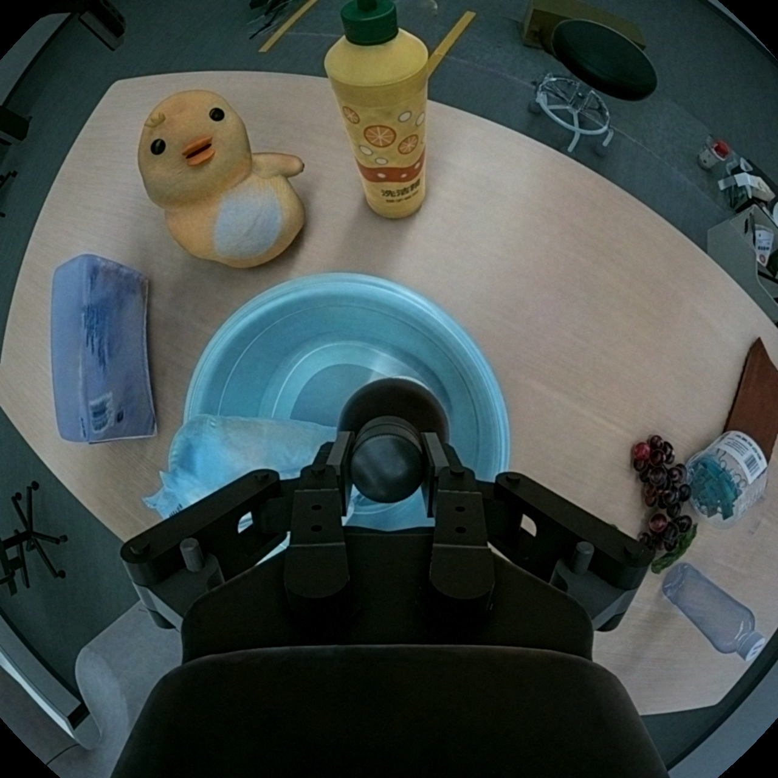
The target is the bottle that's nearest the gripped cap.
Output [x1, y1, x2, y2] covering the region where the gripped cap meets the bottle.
[320, 380, 460, 520]
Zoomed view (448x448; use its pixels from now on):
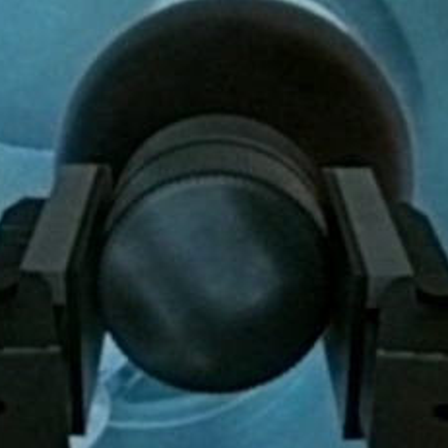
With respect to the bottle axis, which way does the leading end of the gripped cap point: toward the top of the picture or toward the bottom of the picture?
up
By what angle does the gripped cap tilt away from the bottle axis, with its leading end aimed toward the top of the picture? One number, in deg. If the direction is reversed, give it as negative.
+5
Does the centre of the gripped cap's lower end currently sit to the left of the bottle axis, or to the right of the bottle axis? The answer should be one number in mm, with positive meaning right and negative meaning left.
+0.5
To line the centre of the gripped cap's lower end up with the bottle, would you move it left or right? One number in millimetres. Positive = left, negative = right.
+0.5
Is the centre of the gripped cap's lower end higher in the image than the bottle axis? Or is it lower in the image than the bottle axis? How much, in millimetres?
lower, 0.1 mm
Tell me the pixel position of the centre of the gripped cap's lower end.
(215, 243)
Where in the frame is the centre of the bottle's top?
(218, 224)
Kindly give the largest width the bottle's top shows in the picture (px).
220 px
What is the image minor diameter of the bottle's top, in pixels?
211 px
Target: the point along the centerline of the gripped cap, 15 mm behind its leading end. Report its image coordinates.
(215, 282)
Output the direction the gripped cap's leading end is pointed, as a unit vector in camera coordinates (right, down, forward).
[0.00, -0.14, 0.99]
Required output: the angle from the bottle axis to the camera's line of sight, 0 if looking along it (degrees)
14°
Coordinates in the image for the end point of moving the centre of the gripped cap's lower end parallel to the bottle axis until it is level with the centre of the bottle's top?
(221, 225)
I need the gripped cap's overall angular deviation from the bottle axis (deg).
7°
